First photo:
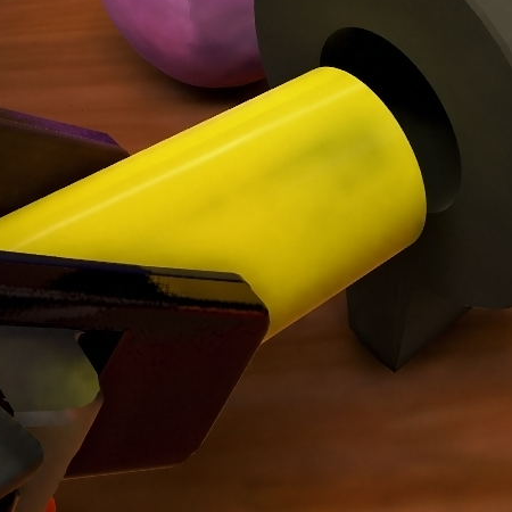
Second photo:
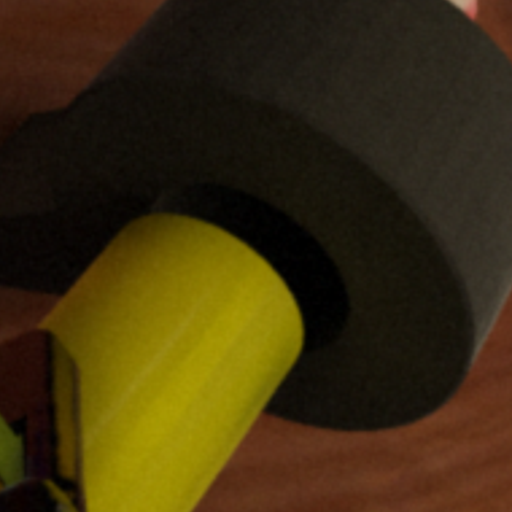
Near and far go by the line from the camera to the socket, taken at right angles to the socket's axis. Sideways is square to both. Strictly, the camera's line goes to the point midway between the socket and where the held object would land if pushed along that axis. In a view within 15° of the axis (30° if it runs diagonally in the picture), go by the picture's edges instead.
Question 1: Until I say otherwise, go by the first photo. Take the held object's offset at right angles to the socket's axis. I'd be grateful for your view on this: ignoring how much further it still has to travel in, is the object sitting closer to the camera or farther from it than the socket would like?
farther
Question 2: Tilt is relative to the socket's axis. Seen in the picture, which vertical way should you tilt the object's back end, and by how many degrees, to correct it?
Down, 3°
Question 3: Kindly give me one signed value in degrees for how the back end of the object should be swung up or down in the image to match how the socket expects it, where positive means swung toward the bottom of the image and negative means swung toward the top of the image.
+3°
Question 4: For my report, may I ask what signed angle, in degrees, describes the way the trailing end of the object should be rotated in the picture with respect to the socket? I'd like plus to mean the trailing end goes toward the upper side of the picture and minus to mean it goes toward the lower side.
-3°
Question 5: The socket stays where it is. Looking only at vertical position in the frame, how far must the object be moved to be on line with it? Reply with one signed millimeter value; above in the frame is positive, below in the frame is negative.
+2.4 mm
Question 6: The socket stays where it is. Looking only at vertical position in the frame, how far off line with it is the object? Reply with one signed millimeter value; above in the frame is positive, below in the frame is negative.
-2.4 mm
